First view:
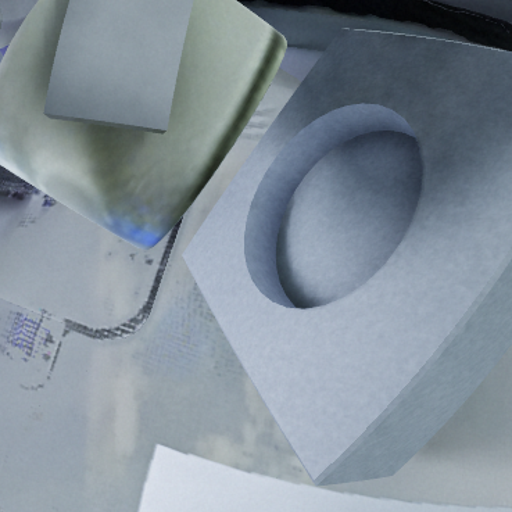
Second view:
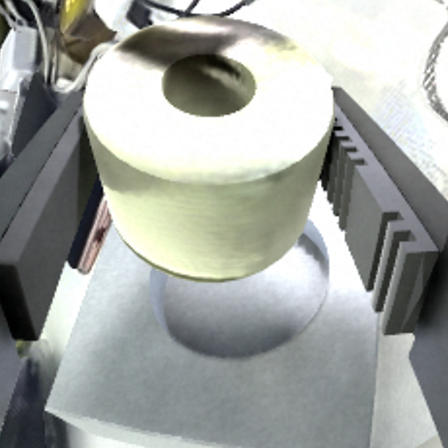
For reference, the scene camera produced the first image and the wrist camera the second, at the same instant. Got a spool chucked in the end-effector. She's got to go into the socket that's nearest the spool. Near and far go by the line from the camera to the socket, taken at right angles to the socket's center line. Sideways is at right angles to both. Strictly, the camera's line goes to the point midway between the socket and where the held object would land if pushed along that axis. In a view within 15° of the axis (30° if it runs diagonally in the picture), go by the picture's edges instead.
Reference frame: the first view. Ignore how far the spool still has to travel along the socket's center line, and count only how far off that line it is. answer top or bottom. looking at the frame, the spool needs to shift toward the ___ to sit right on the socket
top
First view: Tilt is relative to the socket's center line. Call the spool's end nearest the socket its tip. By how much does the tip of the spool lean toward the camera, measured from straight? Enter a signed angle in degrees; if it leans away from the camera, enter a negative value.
15°
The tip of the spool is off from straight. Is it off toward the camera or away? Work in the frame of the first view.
toward
